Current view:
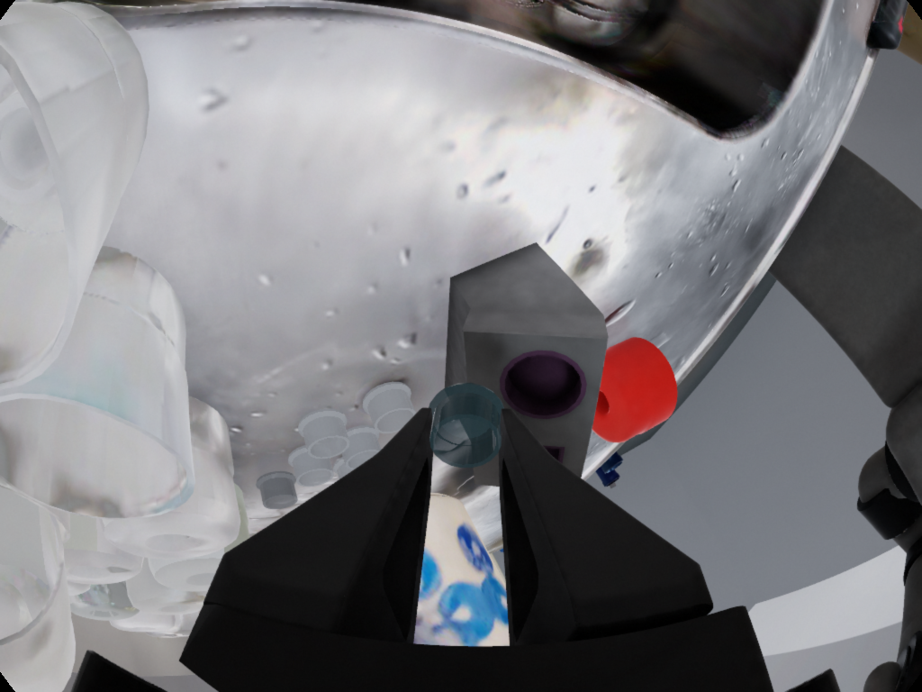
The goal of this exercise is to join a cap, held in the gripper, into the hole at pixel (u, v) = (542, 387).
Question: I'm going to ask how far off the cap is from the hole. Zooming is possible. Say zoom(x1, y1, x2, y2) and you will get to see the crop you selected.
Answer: zoom(310, 270, 640, 600)
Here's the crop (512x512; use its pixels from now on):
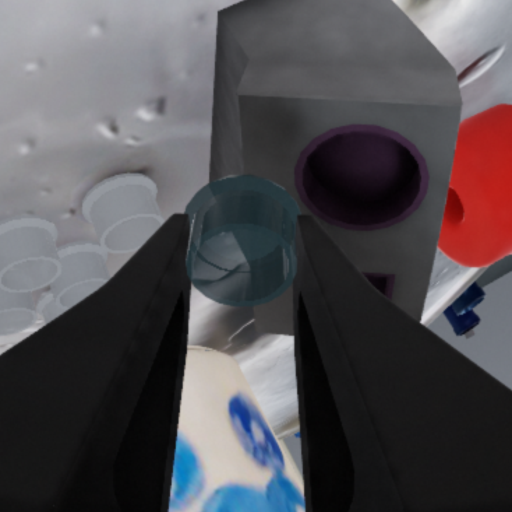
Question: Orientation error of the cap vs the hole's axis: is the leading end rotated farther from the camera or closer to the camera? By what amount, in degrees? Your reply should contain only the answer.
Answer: Farther, 8 degrees
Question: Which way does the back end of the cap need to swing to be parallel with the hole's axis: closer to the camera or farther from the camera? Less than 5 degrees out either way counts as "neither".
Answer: Farther
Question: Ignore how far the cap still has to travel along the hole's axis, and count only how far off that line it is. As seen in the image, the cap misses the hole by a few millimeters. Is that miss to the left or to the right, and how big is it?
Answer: To the left, 21.3 mm
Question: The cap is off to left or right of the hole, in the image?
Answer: Left
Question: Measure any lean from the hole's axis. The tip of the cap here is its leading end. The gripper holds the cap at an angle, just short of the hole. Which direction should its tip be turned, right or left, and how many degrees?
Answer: Right, 10 degrees
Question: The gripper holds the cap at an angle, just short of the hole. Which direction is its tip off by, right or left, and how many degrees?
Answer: Left, 10 degrees
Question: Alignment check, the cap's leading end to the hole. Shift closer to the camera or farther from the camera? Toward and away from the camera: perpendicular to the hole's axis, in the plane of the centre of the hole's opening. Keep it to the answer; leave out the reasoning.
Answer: Closer
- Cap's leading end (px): [242, 223]
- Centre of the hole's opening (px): [361, 181]
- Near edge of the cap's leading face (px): [247, 171]
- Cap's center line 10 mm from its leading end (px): [241, 256]
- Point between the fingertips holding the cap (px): [242, 240]
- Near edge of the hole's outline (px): [373, 132]
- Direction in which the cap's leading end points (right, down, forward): [0.03, -0.45, 0.89]
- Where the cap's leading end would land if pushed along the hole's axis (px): [255, 181]
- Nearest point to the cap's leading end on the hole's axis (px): [358, 224]
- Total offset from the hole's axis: 21.9 mm
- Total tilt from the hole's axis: 12 degrees
